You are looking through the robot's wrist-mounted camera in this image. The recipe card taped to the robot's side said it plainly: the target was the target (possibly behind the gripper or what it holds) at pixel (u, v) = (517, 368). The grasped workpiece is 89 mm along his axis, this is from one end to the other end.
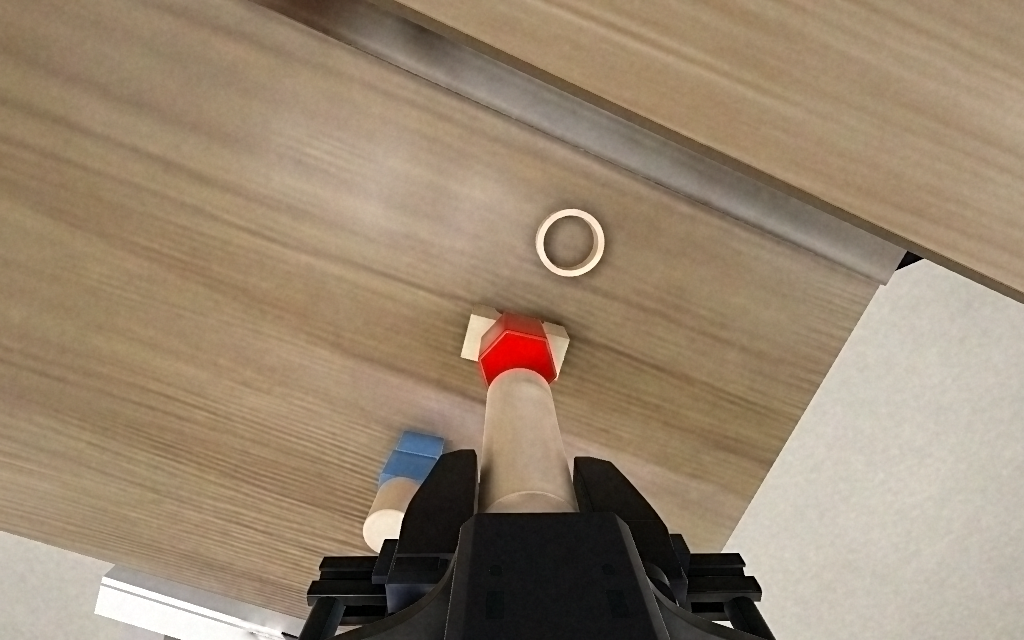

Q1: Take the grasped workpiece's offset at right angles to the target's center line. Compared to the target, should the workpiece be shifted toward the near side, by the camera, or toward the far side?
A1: Toward the near side, 4.4 mm.
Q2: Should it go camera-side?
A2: Yes.
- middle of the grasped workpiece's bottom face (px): (519, 396)
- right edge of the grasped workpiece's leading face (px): (551, 394)
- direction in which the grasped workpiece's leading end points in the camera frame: [-0.02, -0.26, 0.96]
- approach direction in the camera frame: [-0.02, -0.26, 0.97]
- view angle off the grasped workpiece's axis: 25°
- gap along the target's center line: 25.1 mm
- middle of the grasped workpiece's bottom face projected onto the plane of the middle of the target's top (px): (517, 376)
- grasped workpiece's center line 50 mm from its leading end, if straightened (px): (523, 457)
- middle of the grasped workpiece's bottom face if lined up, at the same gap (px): (519, 388)
